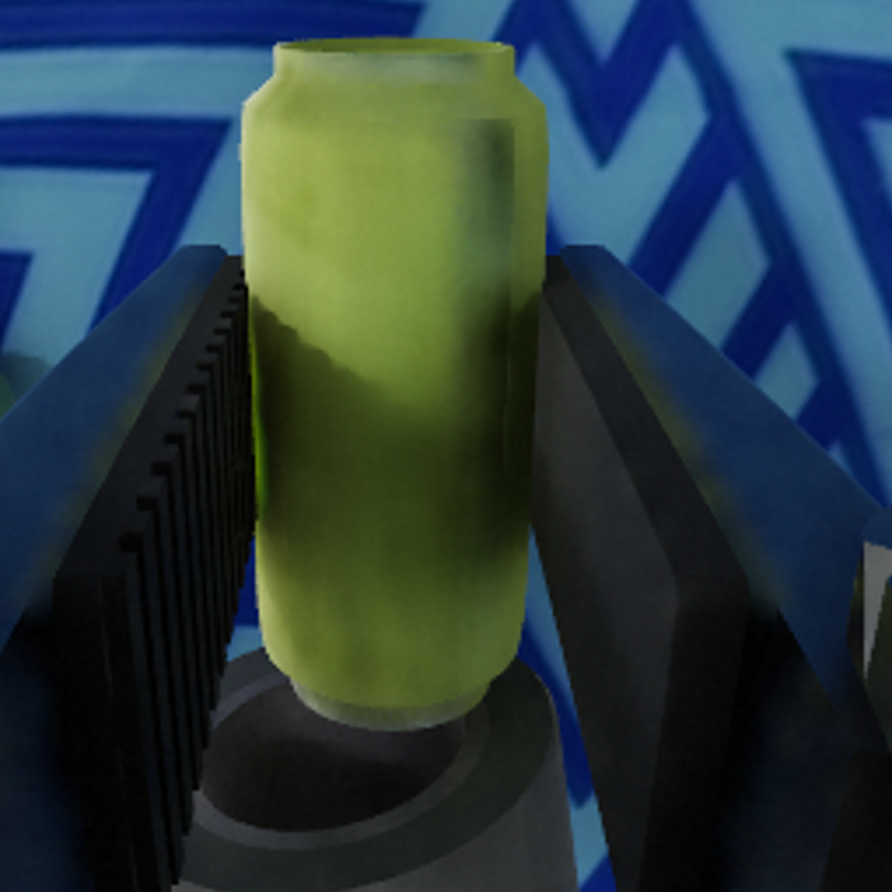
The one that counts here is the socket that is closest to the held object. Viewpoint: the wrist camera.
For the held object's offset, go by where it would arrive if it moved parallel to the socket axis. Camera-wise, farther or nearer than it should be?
Farther
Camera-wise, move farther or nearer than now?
Nearer
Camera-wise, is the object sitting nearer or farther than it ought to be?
farther
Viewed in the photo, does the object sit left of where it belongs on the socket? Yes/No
No
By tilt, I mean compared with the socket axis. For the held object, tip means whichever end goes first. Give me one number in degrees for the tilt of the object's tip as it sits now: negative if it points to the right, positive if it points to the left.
+11°
